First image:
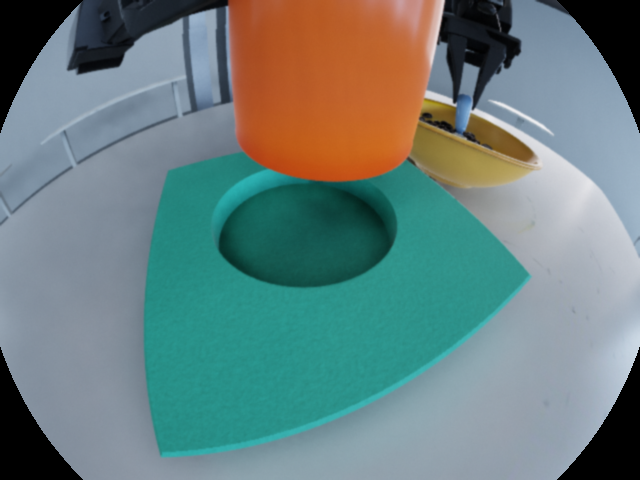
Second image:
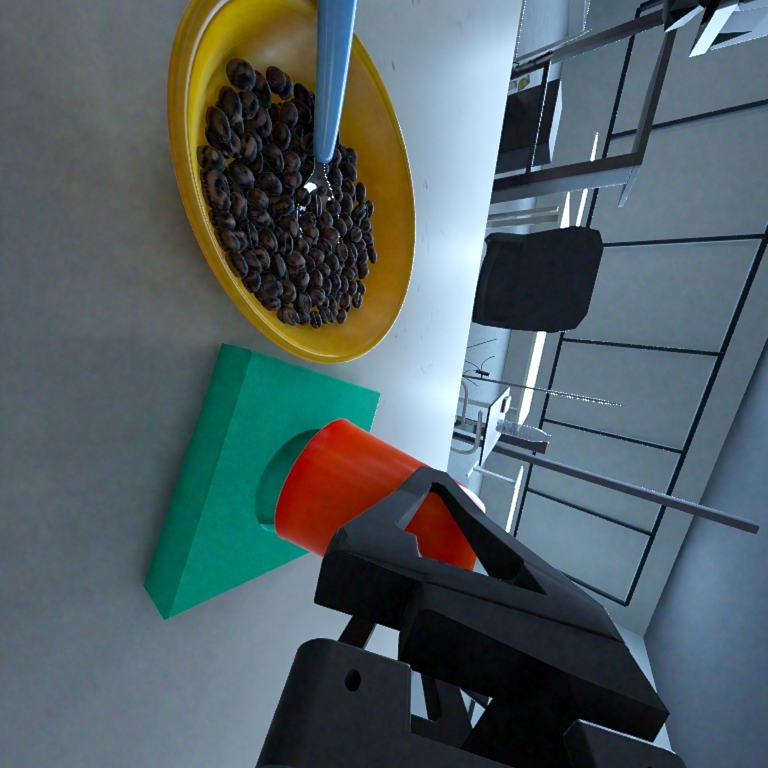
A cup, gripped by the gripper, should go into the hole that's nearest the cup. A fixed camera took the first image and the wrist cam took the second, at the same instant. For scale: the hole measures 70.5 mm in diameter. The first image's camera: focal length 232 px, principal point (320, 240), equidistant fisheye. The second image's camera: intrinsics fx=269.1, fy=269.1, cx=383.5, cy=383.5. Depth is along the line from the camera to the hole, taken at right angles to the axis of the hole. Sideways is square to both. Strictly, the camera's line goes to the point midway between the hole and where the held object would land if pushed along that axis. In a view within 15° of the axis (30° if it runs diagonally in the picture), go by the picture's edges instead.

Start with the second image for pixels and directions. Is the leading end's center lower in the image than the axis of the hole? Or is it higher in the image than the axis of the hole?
higher

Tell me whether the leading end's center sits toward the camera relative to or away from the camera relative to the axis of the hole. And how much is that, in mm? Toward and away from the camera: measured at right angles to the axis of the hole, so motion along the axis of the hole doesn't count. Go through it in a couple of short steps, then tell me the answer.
The second image: leading end at (319, 475), hole at (303, 479)
The first image: leading end at (325, 120), hole at (304, 207)
Let g be the gap along the axis, d the offset away from the second image's camera, and s the offset downward in the second image
s ≈ -6.5 mm
In the second image it looks 6.3 mm out along the axis: 0.77 g + 0.64 d + 0.01 s = 6.3
In the first image it looks 34.8 mm out along the axis: 0.79 g - 0.61 d + 0.04 s = 34.8
Solving: g = 27.0 mm, d = -22.5 mm
=> 22.5 mm toward

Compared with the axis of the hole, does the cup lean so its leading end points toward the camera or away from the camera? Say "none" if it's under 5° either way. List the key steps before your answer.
If it were straight, the cup would be seen about 53° from end-on
It's seen about 68° from end-on
Its rear end leans 68 - 53 = 15° away from the camera, so its leading end points toward the camera
=> toward
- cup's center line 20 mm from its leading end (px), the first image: (329, 74)
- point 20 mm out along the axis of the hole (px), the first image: (304, 158)
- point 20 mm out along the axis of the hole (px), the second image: (324, 491)
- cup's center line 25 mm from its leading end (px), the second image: (356, 494)
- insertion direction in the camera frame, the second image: [-0.83, -0.20, 0.52]
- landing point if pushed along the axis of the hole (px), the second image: (289, 458)
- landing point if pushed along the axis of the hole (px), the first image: (321, 177)
